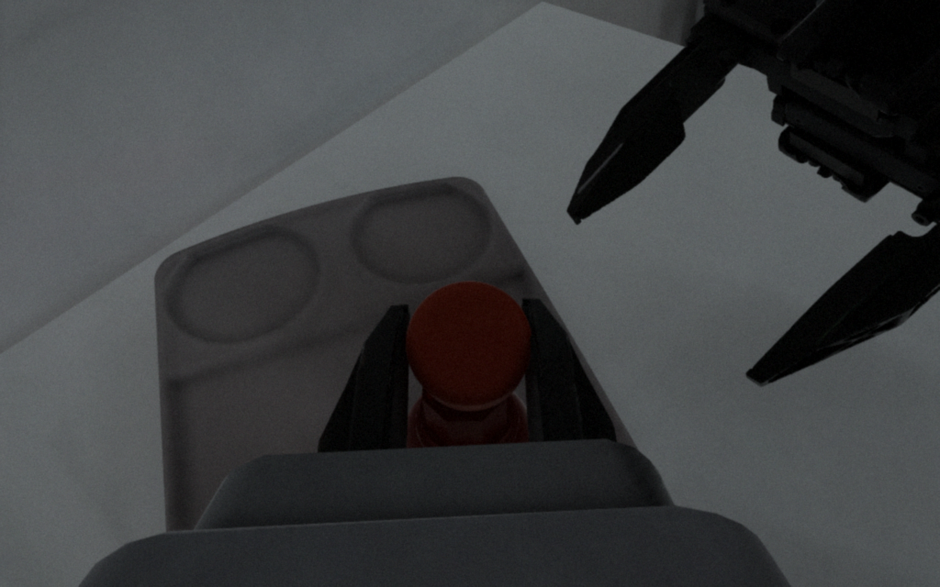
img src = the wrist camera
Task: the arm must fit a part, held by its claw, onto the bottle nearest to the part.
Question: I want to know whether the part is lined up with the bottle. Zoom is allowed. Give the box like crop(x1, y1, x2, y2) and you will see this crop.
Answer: crop(350, 270, 560, 480)
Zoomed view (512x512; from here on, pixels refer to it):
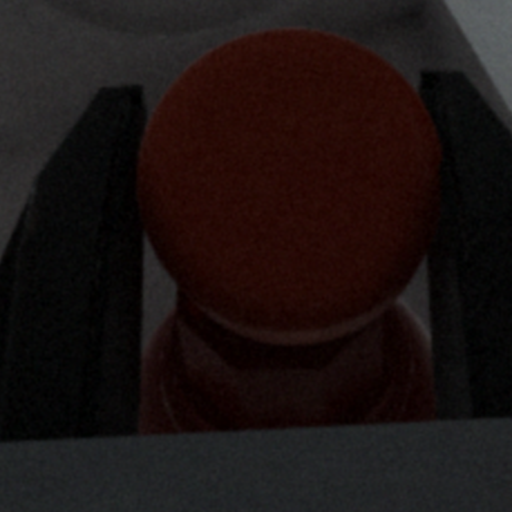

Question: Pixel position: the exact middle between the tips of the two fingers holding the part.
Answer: (292, 87)

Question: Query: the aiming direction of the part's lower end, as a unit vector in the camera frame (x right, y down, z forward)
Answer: [0.02, 0.26, 0.96]

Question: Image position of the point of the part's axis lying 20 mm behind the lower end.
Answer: (289, 171)

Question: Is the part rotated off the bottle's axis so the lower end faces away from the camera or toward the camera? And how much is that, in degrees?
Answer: Away, 24°

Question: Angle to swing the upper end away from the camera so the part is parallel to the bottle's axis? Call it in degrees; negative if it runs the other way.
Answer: 24

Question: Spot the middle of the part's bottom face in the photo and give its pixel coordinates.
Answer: (293, 205)

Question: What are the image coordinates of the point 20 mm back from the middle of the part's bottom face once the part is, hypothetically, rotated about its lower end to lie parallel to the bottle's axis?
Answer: (287, 94)

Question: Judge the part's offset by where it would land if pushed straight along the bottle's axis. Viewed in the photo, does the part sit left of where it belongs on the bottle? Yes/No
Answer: No

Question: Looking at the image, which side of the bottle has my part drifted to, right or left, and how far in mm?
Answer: Right, 2.0 mm

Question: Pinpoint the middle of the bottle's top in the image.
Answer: (280, 274)

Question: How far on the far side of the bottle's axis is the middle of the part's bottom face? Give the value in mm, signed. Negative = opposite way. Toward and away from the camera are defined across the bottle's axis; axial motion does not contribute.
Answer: 3.0

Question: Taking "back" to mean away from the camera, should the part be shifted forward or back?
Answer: forward

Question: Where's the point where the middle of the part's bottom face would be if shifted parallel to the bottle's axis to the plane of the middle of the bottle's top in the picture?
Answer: (296, 251)
